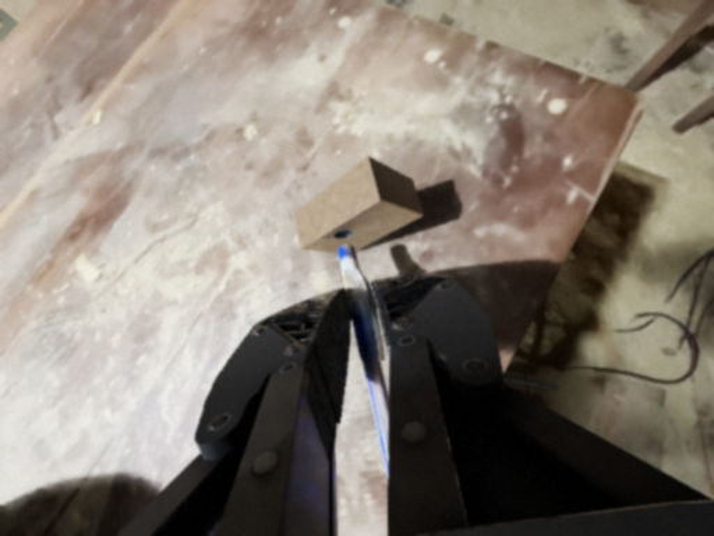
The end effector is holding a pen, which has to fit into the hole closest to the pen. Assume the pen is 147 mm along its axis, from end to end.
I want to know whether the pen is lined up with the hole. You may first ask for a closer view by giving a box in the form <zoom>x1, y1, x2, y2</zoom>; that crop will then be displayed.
<zoom>280, 200, 420, 340</zoom>
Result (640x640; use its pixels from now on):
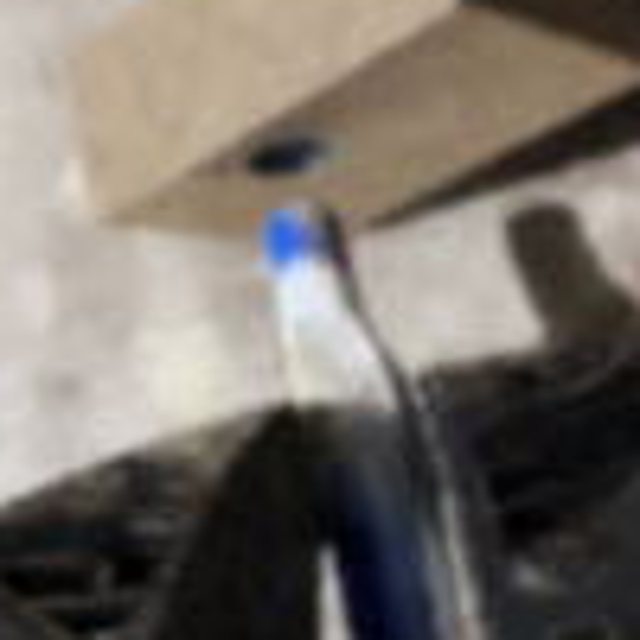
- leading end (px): (300, 211)
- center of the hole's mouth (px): (289, 158)
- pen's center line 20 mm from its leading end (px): (334, 363)
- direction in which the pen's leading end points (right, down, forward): [-0.20, -0.88, 0.43]
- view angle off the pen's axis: 60°
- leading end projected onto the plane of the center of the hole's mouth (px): (289, 164)
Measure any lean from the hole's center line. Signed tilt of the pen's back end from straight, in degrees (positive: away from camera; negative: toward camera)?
-11°
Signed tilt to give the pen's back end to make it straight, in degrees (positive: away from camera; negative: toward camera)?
+11°
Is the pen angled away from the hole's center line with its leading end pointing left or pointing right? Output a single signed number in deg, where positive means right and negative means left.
1
